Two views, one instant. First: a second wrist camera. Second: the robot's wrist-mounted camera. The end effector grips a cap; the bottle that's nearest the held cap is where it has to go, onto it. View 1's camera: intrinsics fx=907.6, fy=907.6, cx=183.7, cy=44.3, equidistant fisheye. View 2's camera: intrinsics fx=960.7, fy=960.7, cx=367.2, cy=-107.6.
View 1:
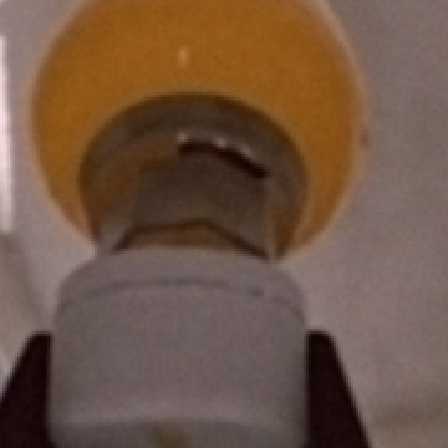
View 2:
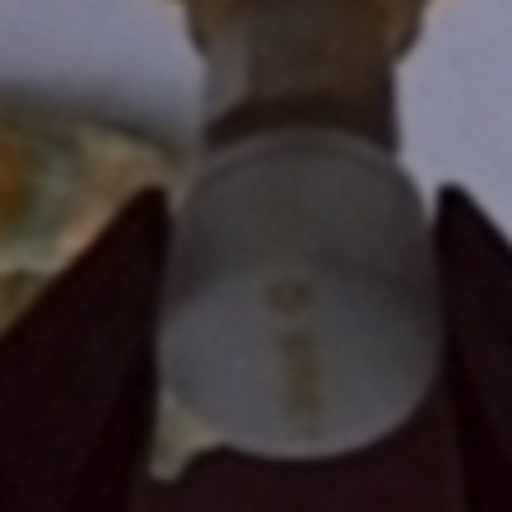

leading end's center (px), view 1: (180, 304)
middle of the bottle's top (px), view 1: (185, 292)
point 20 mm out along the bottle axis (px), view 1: (178, 400)
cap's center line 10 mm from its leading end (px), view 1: (178, 378)
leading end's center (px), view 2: (302, 230)
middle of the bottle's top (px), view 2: (303, 141)
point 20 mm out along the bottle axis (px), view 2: (301, 308)
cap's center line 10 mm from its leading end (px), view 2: (301, 294)
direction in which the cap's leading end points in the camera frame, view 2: [-0.05, -0.41, 0.91]
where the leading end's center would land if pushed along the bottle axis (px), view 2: (303, 163)
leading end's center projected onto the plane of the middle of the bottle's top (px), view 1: (184, 260)
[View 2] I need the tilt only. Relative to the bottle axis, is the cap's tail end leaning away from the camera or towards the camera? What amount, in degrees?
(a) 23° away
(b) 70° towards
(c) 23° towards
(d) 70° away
c
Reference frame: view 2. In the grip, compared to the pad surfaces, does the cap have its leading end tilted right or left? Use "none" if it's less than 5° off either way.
none
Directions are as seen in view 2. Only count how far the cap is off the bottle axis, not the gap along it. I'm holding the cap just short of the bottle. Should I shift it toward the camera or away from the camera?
I should shift it toward the camera.
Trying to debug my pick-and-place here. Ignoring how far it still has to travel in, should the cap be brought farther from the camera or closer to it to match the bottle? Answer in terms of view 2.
Closer
